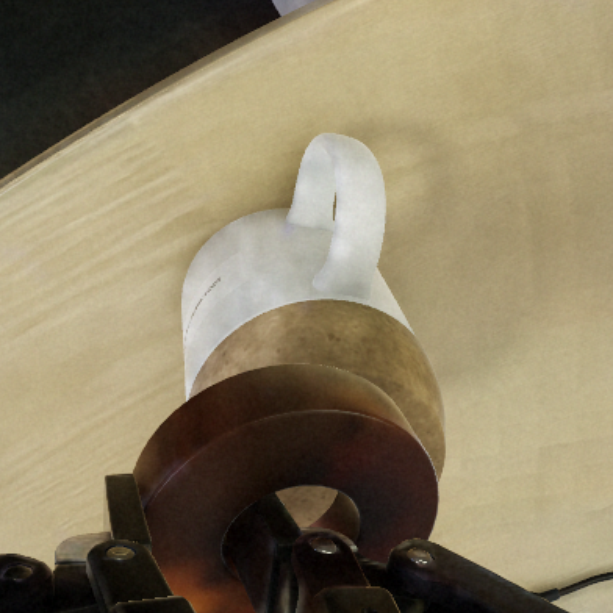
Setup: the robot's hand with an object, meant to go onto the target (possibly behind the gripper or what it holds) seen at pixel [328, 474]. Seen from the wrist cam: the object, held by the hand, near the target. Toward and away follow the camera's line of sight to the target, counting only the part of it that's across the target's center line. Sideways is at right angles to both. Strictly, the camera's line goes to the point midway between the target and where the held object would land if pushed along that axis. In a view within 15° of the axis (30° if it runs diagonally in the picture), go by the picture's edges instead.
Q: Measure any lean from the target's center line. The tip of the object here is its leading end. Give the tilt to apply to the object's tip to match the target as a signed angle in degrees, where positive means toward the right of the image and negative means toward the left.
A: +8°
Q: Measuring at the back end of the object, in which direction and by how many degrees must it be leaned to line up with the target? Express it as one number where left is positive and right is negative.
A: +8°
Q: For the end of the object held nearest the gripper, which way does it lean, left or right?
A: right
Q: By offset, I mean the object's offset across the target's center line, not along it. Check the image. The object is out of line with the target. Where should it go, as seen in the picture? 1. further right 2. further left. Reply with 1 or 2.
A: 1
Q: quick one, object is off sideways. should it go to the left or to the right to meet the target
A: to the right
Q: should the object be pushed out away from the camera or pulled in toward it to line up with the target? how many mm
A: pushed out away from the camera, 23.7 mm
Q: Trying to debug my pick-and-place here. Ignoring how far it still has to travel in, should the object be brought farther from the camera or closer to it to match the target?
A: Farther
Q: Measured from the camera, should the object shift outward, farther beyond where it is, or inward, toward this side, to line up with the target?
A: Outward
